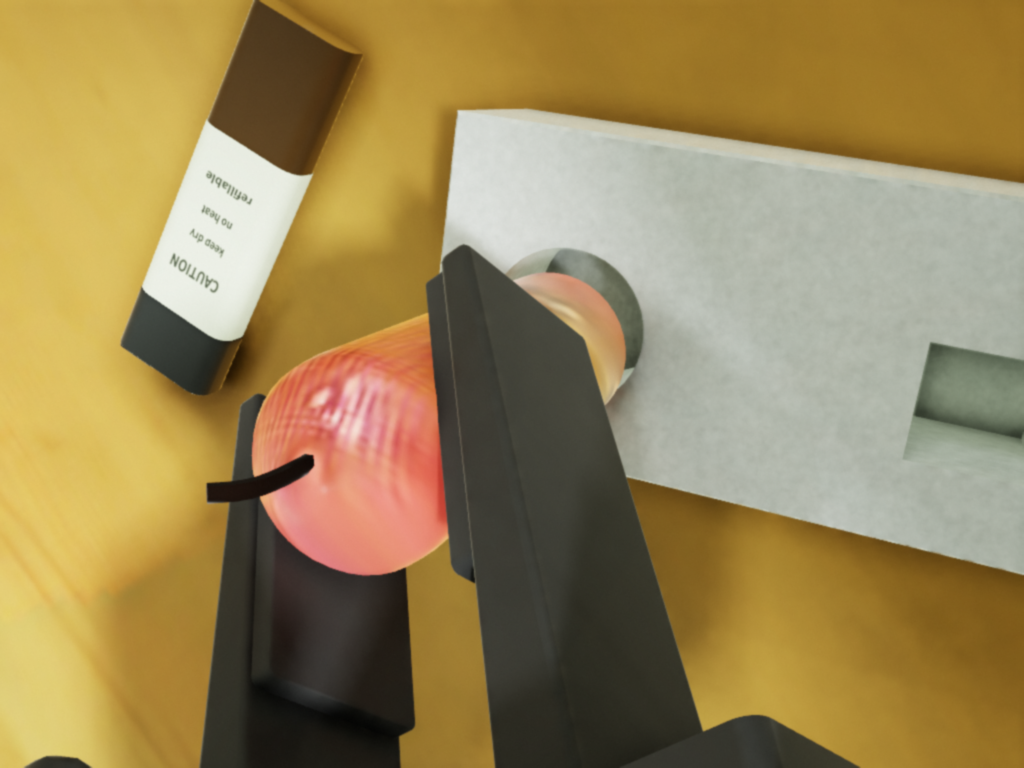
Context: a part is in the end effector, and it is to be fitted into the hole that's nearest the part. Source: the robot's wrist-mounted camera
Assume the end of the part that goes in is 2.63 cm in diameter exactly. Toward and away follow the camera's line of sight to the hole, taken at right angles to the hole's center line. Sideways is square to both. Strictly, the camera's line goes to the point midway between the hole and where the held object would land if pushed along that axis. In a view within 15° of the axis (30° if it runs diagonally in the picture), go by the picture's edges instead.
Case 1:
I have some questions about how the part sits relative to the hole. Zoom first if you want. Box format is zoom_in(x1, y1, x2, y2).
zoom_in(230, 80, 820, 670)
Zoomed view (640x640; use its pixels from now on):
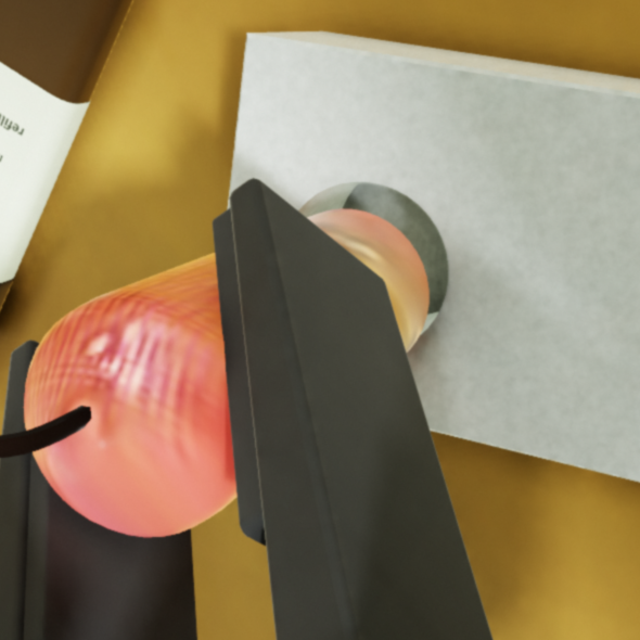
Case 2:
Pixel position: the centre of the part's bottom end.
(349, 291)
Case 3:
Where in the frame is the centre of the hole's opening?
(362, 268)
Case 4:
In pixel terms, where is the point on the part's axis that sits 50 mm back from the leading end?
(212, 368)
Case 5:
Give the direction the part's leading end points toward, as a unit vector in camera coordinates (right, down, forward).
[0.36, -0.21, 0.91]
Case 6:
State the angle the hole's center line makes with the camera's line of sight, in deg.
20.7 deg
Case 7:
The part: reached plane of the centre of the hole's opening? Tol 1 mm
Yes
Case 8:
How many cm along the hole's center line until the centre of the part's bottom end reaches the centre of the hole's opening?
0.04 cm
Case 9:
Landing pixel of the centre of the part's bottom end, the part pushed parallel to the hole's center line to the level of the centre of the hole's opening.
(350, 291)
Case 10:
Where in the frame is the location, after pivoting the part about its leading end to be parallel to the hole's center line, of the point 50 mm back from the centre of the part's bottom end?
(216, 375)
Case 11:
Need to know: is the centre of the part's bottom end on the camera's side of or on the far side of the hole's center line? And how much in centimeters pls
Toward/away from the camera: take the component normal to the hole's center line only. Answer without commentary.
Far side, 0.36 cm
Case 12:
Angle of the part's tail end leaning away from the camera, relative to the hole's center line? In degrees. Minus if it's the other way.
0.1
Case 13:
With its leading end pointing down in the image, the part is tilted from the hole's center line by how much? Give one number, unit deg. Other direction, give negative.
1.1
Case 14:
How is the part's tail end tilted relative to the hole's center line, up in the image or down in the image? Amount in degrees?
Up, 1.1 deg
